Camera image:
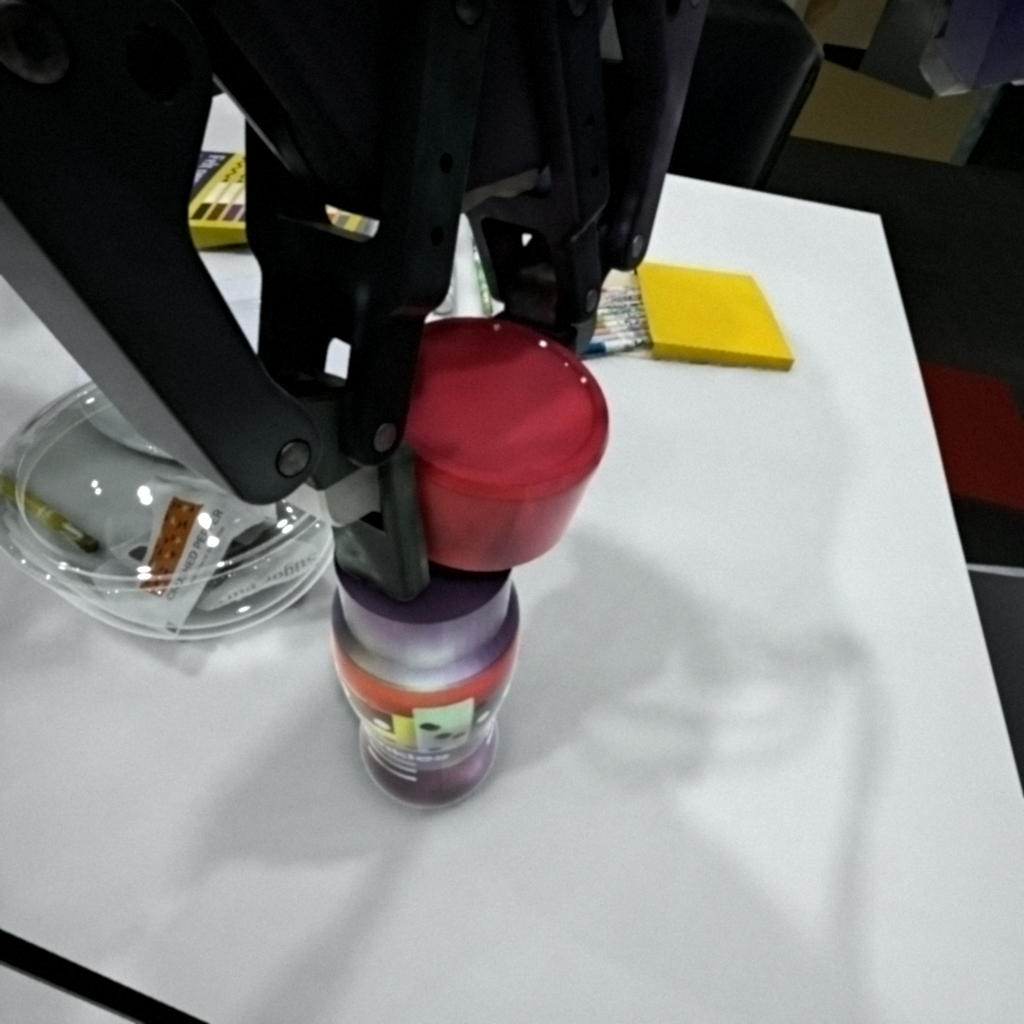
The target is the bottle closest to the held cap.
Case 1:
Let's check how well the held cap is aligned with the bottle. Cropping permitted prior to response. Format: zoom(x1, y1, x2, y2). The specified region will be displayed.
zoom(150, 220, 650, 720)
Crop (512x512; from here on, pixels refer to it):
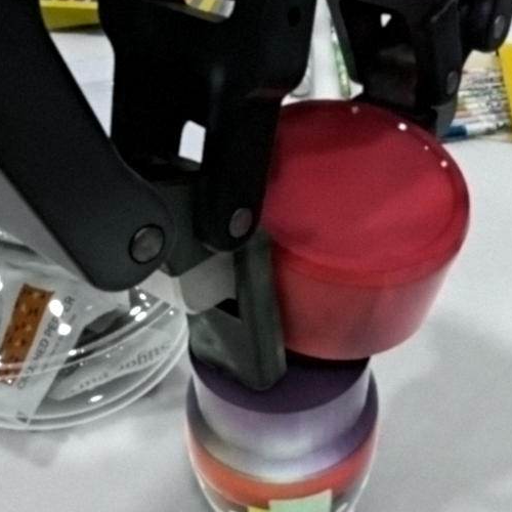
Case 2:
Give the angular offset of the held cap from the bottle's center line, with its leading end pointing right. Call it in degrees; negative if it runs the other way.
-7
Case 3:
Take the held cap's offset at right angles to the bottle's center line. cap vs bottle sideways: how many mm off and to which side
11.1 mm, right
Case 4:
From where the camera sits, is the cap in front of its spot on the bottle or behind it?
behind
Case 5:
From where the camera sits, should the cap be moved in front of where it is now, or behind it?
in front
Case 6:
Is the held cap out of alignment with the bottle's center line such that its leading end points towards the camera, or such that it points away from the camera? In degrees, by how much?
Away, 5 degrees
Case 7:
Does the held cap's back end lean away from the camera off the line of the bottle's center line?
No
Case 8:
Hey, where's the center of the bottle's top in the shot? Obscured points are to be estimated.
[281, 335]
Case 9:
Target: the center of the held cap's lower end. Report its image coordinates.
[331, 264]
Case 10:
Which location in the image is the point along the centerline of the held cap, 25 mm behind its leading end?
[350, 182]
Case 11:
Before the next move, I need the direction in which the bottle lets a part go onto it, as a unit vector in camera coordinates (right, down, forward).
[-0.08, 0.69, 0.72]
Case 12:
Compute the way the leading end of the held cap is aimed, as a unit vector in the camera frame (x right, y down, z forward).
[-0.20, 0.62, 0.76]
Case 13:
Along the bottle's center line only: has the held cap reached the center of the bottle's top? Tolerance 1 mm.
No
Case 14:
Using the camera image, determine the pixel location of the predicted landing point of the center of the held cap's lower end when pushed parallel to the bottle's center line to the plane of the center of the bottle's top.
[329, 298]
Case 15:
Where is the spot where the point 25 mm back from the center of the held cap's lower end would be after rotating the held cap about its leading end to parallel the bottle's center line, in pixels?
[335, 174]
